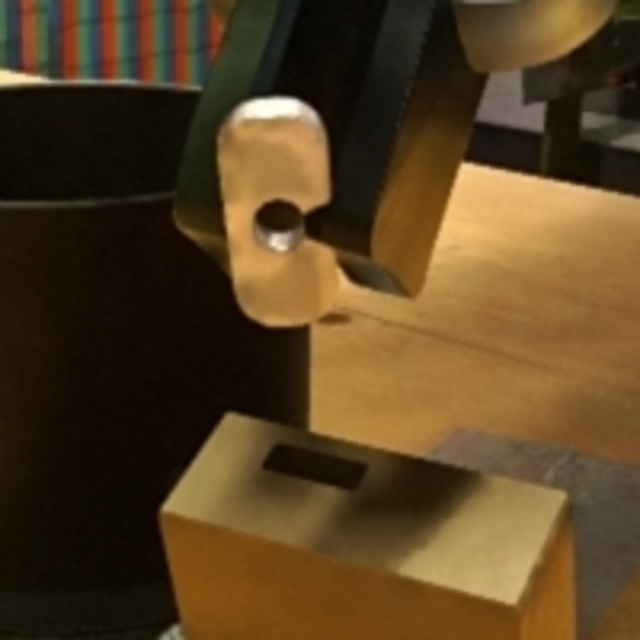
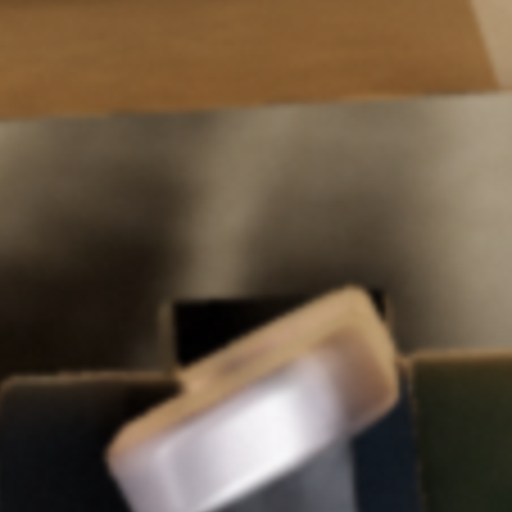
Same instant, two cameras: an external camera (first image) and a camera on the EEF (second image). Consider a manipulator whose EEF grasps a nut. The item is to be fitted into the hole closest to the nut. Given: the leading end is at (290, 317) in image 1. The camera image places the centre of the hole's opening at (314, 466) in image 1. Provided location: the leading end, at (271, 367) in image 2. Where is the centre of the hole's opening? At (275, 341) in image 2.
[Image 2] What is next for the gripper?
Turn the nut 24.8° clockwise, as seen from its rear end. Then push it straight in.
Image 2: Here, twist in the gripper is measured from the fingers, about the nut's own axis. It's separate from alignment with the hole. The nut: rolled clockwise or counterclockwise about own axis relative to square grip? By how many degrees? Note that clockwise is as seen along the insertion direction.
24.5° counterclockwise
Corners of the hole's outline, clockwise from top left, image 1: (275, 441), (370, 464), (354, 492), (258, 468)
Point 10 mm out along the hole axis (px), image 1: (304, 394)
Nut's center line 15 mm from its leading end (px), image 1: (276, 190)
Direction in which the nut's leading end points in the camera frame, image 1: [0.12, 0.80, 0.59]
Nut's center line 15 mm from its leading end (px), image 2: (257, 409)
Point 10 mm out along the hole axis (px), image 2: (272, 357)
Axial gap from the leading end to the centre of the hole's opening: 20 mm
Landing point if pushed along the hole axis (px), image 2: (278, 333)
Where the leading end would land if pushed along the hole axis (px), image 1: (311, 468)
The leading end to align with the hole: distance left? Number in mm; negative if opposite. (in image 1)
0
